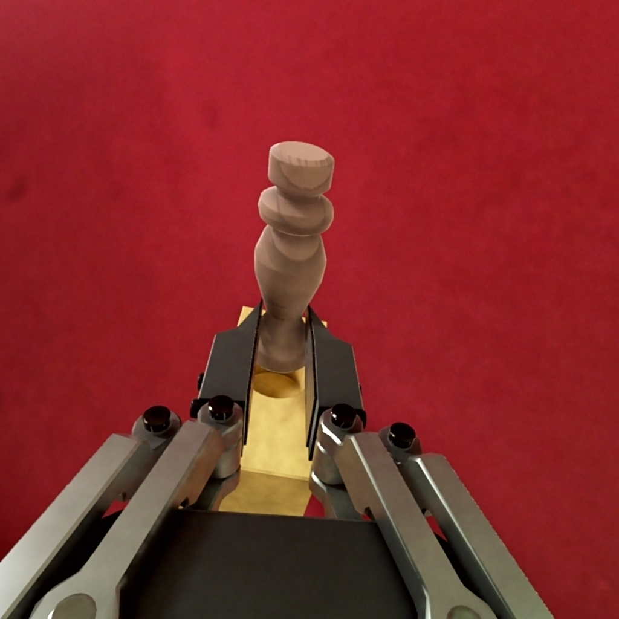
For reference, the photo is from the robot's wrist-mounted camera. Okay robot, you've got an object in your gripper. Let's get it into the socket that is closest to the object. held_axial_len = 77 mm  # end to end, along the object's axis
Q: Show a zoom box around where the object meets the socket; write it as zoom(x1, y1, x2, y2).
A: zoom(70, 90, 450, 470)
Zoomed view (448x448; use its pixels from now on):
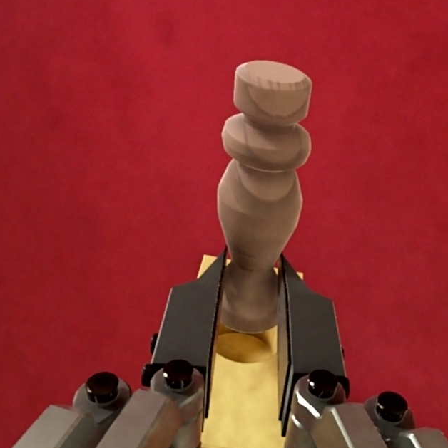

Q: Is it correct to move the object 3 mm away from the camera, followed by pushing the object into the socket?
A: Yes. It's already straight, so go ahead.

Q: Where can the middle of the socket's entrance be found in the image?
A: (243, 334)

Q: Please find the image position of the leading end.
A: (246, 311)

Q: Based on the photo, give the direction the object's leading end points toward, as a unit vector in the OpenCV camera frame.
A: [-0.17, 0.76, 0.63]

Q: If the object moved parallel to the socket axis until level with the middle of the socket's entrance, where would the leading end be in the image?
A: (240, 342)

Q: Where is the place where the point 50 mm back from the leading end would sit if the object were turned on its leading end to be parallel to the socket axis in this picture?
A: (272, 181)
